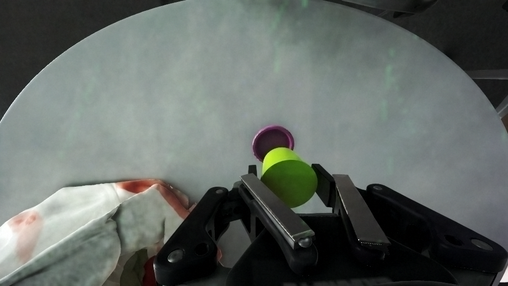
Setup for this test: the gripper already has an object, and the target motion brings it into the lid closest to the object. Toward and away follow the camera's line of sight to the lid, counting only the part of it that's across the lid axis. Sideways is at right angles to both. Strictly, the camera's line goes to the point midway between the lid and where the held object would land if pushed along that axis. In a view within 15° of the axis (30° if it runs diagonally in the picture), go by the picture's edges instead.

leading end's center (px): (280, 162)
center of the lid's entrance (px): (273, 146)
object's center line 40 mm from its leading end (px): (289, 180)
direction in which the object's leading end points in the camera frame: [-0.04, -0.28, 0.96]
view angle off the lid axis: 20°

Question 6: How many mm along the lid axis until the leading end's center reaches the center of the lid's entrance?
Can't tell exactly from this far: about 11 to 34 mm. A closer look would settle it.
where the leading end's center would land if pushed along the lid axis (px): (277, 154)

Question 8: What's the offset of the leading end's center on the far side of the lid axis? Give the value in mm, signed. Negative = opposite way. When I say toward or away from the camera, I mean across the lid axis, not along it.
+11

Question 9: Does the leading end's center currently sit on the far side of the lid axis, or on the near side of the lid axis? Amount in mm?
far side, 11 mm

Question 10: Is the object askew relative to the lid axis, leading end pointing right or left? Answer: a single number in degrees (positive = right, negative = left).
-1
